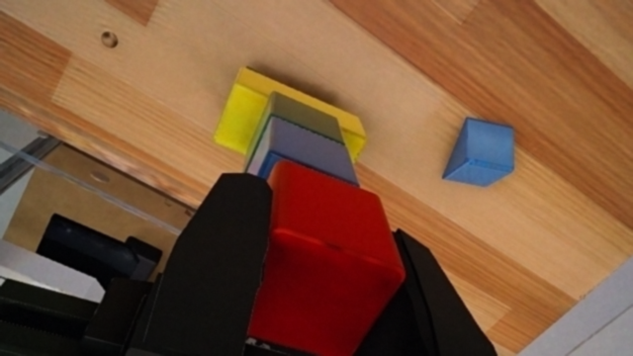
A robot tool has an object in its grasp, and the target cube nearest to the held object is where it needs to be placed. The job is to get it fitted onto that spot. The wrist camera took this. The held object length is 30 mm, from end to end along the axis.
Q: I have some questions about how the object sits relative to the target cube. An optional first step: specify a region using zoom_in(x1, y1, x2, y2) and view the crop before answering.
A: zoom_in(150, 56, 450, 356)
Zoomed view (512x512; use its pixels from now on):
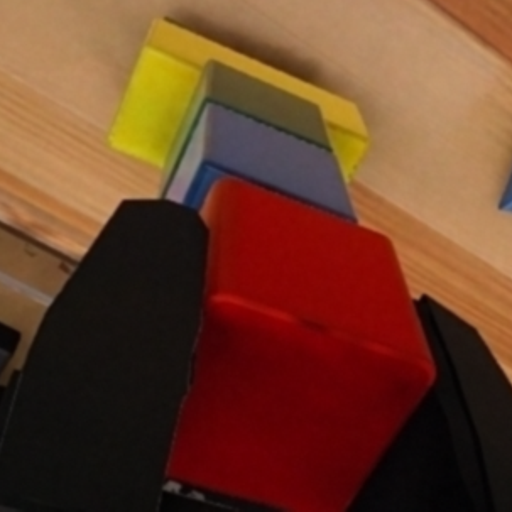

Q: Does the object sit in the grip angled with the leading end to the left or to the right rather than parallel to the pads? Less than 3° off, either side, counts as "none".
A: none

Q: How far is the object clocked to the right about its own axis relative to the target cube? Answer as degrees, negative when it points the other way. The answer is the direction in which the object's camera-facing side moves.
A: -1

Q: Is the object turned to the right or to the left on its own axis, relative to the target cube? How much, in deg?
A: left, 1°

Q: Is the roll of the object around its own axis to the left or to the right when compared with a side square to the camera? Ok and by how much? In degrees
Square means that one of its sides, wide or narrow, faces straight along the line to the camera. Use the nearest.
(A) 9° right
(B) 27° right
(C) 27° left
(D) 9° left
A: B

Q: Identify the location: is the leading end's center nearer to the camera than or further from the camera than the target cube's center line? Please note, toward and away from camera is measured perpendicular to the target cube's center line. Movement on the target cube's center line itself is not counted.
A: nearer

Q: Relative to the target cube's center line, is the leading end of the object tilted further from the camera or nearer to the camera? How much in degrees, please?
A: nearer, 1°

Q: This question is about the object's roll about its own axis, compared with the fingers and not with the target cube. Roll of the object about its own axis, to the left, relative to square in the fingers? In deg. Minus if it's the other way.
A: +1

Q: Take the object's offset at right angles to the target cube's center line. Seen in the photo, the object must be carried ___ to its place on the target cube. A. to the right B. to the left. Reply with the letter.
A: B

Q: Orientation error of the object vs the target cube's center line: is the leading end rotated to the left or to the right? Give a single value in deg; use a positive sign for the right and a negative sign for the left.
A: 0

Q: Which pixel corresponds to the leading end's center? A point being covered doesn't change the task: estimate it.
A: [271, 281]

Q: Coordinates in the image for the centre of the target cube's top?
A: [249, 261]

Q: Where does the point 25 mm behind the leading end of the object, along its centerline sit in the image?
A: [278, 392]

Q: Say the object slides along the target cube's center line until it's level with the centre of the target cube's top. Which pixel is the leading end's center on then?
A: [268, 240]

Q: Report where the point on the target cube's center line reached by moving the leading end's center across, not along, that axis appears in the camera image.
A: [250, 302]
